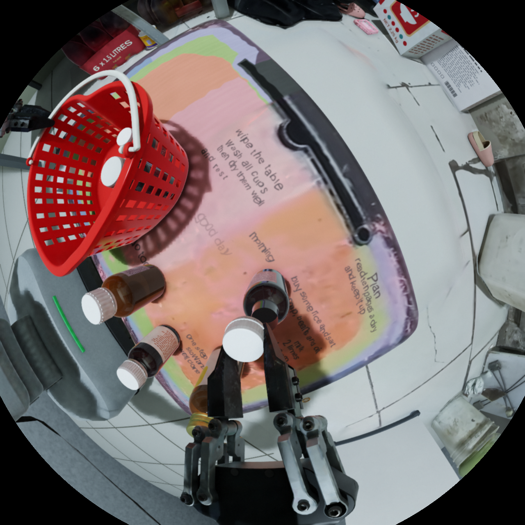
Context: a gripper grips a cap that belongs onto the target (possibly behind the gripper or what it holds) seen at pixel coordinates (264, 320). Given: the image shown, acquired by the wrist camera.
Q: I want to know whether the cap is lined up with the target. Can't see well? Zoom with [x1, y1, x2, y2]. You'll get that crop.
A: [200, 290, 300, 390]
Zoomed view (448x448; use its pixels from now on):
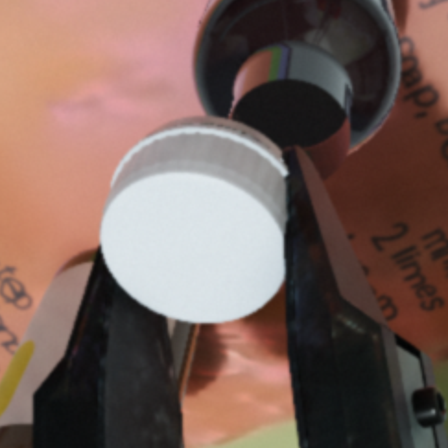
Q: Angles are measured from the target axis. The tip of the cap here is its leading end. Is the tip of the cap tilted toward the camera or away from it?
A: toward
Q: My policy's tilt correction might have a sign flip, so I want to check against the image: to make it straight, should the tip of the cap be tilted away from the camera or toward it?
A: The tip should be tilted away from the camera.
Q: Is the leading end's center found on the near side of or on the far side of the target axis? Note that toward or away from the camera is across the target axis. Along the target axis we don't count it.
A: far side
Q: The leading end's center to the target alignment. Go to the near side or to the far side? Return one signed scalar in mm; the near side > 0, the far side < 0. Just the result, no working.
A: +5.5
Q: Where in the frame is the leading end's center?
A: (211, 192)
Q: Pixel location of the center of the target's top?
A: (288, 135)
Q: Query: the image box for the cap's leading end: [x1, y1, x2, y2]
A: [124, 114, 301, 262]
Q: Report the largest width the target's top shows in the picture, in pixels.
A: 125 px
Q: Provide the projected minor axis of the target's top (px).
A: 110 px
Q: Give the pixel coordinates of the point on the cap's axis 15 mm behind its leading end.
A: (193, 247)
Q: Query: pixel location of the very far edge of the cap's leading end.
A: (200, 260)
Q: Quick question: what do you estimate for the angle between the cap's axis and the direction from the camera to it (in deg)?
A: 34°
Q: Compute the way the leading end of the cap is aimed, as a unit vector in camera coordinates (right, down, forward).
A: [0.10, -0.21, 0.97]
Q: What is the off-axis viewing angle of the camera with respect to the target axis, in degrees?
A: 26°
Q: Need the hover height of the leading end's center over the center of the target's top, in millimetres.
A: 13.6 mm
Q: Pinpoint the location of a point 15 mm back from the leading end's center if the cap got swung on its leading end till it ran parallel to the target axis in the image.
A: (198, 243)
